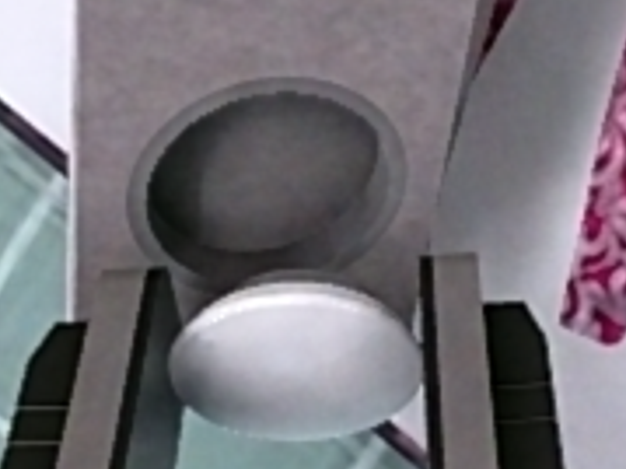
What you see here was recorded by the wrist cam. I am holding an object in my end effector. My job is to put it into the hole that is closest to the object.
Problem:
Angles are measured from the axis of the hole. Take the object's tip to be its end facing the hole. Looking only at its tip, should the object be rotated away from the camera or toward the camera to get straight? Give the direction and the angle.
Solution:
Away from the camera, 8°
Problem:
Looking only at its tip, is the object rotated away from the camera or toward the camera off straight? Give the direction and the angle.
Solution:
Toward the camera, 8°
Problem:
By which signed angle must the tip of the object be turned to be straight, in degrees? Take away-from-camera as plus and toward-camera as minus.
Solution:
+8°
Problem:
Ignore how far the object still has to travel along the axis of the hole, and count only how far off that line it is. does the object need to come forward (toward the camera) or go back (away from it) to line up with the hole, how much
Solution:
forward, 9 mm
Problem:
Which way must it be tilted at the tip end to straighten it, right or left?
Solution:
left
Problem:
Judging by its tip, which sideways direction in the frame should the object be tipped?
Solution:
Left
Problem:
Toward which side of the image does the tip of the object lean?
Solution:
Right
